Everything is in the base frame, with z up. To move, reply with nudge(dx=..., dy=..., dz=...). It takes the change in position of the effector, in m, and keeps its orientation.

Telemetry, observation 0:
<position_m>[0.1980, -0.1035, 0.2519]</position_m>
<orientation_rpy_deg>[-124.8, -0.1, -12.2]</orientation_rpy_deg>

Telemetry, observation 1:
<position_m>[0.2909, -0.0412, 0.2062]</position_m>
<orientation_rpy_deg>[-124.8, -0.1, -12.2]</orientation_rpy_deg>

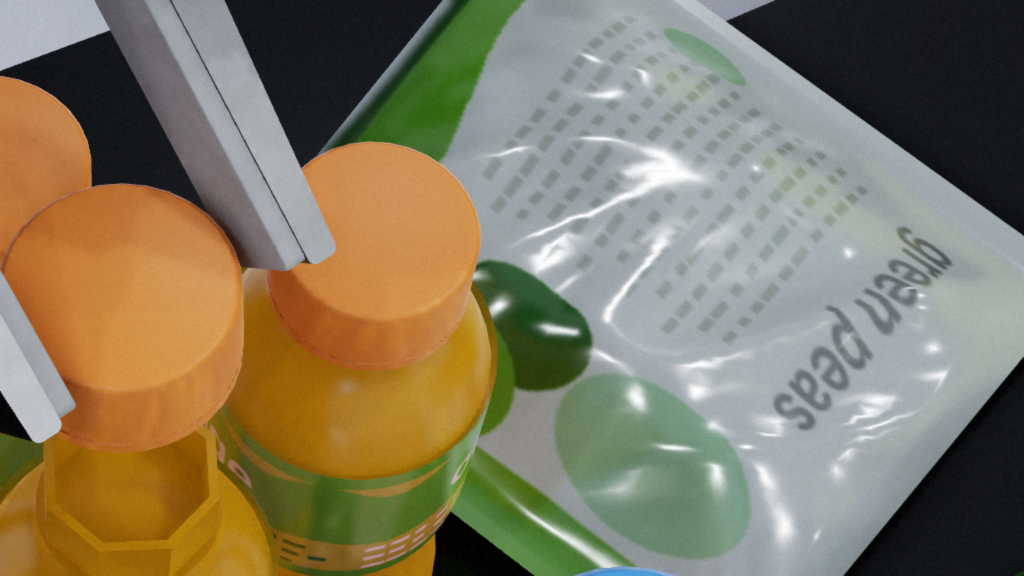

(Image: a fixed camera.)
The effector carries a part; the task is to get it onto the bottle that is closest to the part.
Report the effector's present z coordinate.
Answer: 0.2062 m
